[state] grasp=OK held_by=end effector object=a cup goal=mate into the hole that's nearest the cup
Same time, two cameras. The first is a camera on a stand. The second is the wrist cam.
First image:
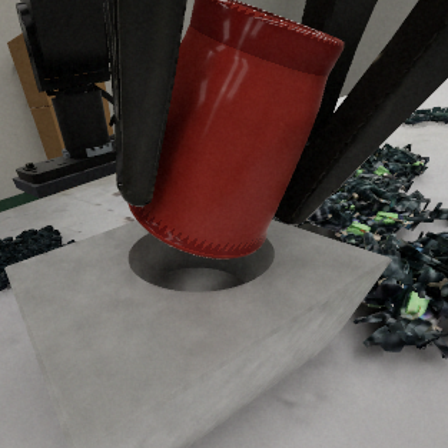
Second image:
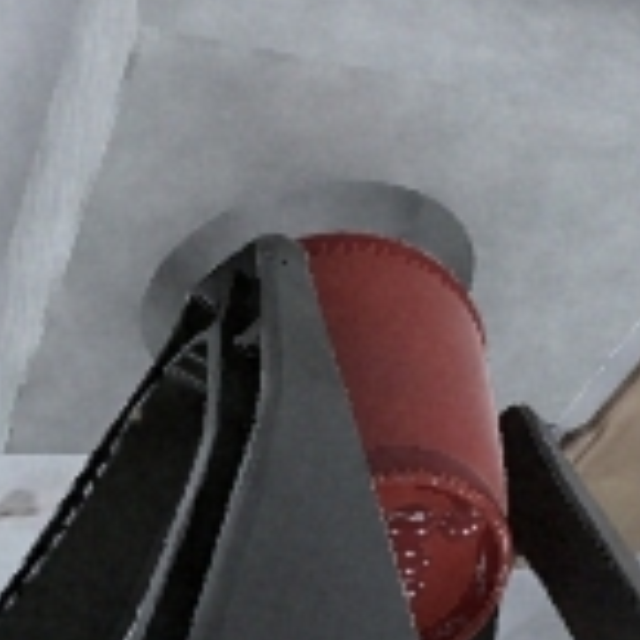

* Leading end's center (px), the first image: (197, 211)
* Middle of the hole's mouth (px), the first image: (197, 249)
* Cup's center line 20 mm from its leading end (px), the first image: (234, 114)
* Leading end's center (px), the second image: (327, 375)
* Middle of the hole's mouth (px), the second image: (313, 301)
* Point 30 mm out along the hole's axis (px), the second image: (368, 527)
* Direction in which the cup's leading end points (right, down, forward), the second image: [-0.21, -0.34, 0.92]
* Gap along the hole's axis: 10.5 mm
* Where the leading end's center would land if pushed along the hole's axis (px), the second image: (310, 305)
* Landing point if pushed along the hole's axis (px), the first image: (195, 248)
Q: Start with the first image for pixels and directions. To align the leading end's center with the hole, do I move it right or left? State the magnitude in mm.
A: 0.5 mm right
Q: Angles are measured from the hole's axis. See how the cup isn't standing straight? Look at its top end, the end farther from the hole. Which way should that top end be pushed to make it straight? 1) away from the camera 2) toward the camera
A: 1
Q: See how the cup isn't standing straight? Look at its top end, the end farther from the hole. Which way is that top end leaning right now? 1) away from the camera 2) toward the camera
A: 2
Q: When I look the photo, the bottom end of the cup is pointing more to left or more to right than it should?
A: left
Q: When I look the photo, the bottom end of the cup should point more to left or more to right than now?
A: right
